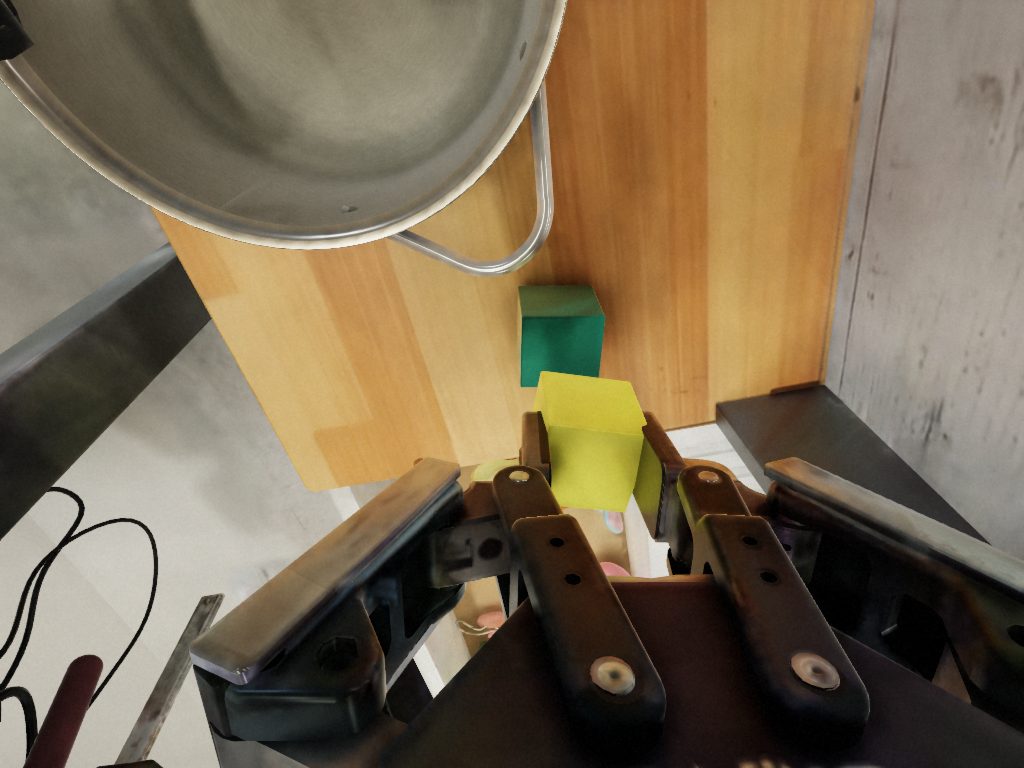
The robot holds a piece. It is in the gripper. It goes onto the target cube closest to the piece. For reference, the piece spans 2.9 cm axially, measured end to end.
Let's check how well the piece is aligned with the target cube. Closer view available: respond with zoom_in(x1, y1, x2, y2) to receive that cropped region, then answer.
zoom_in(440, 260, 720, 540)
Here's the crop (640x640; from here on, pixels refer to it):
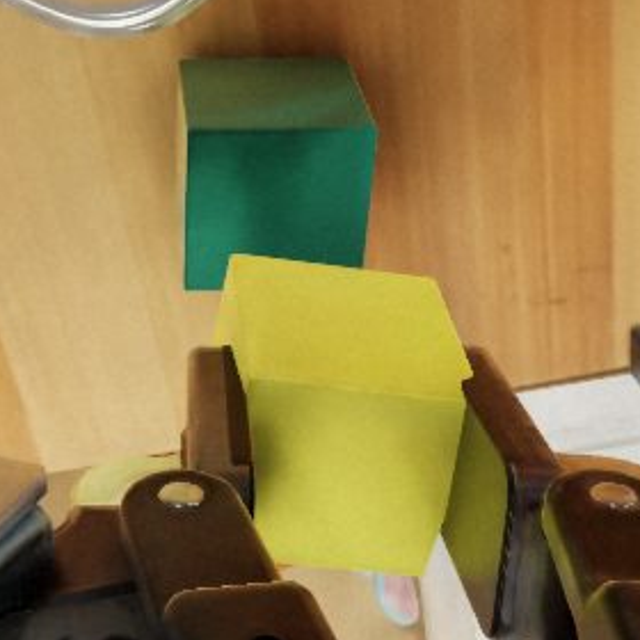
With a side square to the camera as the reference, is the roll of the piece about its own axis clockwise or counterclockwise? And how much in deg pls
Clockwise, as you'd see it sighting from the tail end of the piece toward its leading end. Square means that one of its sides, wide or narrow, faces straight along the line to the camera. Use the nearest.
Clockwise, 23°
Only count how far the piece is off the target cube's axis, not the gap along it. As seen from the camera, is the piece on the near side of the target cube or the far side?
far
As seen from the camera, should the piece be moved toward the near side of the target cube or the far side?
near
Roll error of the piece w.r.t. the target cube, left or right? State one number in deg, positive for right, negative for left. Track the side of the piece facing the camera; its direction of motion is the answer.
9
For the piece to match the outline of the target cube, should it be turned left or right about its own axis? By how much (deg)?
Left, 9°
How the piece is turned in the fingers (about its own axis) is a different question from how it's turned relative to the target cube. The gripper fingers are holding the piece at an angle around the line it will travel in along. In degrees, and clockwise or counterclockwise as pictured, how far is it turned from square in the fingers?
8 degrees, clockwise
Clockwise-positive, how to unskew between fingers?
-8°
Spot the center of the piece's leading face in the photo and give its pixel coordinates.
[311, 349]
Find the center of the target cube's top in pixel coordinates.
[278, 213]
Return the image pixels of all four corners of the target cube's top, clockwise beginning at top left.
[186, 129], [380, 127], [362, 291], [182, 293]
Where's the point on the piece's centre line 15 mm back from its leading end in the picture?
[325, 413]
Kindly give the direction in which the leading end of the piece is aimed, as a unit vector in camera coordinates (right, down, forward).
[-0.03, -0.53, 0.85]
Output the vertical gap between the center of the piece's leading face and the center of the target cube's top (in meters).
0.027 m
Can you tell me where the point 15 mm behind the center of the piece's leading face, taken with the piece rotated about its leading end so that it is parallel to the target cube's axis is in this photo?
[326, 414]
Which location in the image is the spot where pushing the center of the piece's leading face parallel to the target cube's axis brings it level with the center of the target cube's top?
[287, 253]
